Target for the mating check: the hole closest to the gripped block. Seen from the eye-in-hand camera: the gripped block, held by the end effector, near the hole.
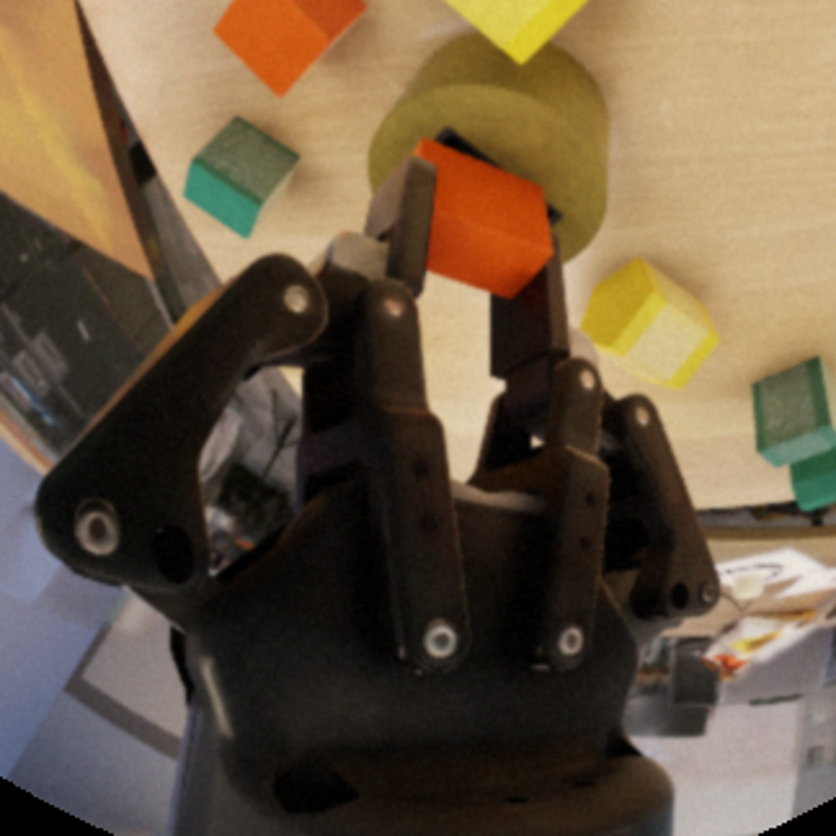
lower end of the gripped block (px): (469, 183)
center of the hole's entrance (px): (482, 194)
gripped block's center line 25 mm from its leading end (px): (467, 251)
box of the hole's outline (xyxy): [410, 133, 556, 248]
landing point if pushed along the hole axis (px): (472, 173)
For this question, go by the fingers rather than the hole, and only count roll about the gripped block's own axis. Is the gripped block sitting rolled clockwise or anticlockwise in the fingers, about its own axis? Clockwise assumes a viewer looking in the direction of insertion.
anticlockwise
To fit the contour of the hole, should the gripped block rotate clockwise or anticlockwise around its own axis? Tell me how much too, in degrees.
clockwise, 9 degrees
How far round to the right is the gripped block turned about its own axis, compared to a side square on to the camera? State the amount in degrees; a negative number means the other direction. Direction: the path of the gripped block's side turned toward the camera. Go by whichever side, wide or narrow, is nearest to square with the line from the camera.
27
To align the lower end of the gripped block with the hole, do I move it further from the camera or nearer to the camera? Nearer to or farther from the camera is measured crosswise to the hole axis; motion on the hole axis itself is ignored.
further
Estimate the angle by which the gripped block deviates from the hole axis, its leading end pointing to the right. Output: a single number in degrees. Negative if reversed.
-13
